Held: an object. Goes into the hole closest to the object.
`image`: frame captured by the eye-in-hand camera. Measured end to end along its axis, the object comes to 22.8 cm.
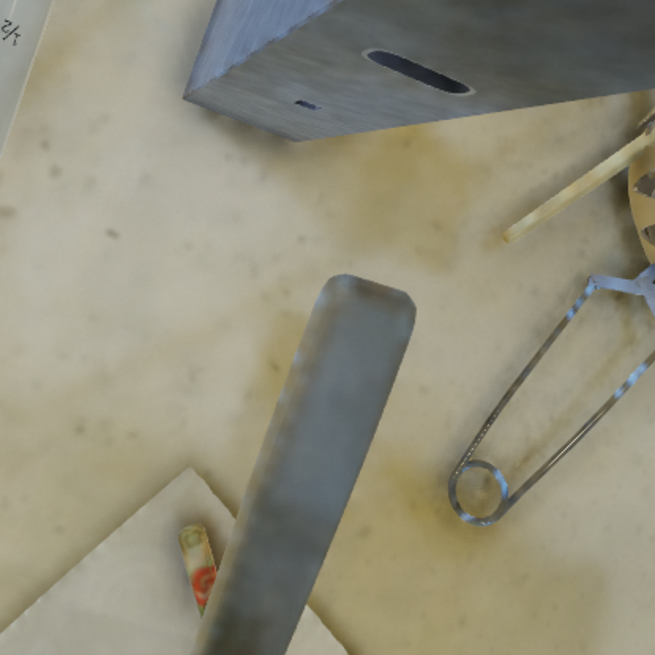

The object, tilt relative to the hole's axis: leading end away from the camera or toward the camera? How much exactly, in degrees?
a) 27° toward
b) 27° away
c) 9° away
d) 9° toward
d
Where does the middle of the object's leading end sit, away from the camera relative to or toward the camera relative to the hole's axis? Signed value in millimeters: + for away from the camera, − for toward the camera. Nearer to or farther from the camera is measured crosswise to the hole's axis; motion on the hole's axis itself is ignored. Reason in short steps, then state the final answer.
Leading end at (377, 283), hole at (418, 73)
Gap along the axis ≈ 32.3 mm
Pushed straight in, it lands at (443, 67)
Its miss has a component of 11.9 px toward the camera
Scale that way ≈ 2.0 px/mm
Offset = 11.9 / 2.0 = 6.0 mm
Answer: -6.0
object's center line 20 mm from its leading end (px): (326, 416)
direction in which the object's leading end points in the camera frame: [0.35, -0.94, -0.04]
